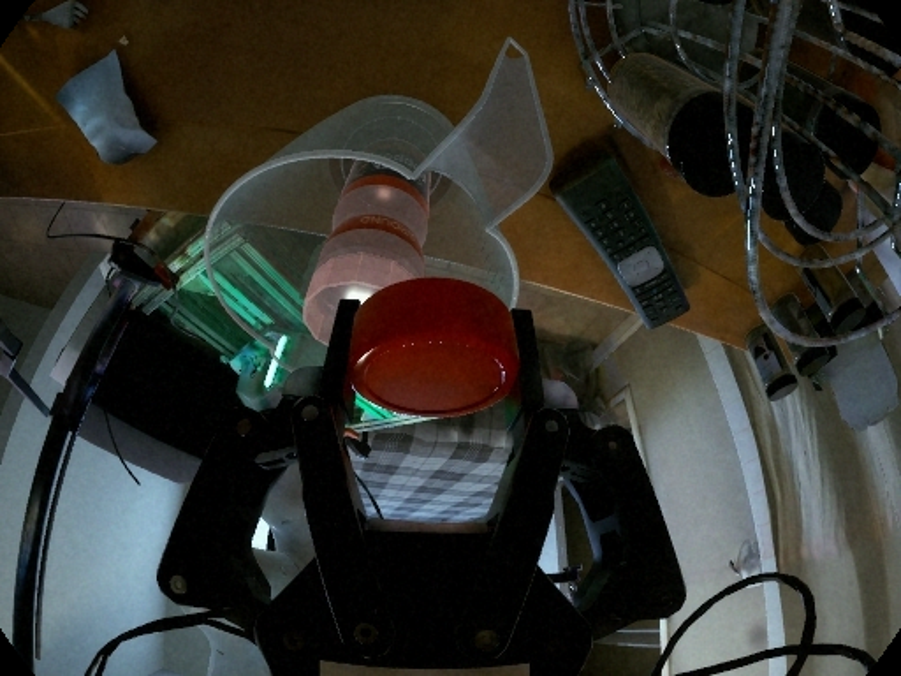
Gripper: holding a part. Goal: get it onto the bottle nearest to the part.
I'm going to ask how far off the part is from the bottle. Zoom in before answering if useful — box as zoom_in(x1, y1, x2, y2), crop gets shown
zoom_in(190, 10, 670, 490)
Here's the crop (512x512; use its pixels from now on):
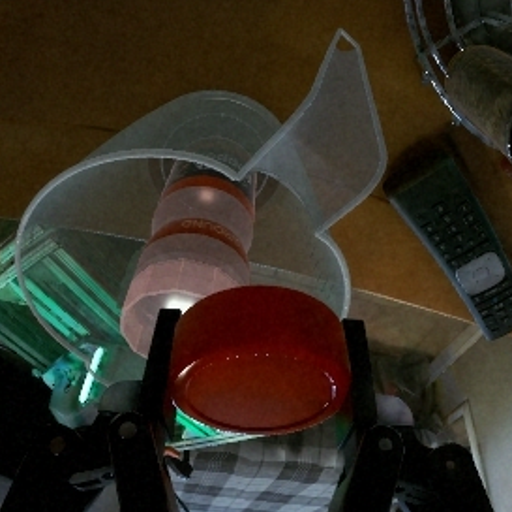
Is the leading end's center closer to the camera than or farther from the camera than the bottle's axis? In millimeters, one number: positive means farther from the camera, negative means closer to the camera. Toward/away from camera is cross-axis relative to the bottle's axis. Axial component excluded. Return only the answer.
-17.7
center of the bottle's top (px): [181, 335]
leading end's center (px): [258, 346]
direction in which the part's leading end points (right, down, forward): [-0.03, -0.80, 0.61]
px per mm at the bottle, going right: 2.7
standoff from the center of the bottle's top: 14.2 mm
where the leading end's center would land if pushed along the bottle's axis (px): [260, 312]
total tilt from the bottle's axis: 2 degrees
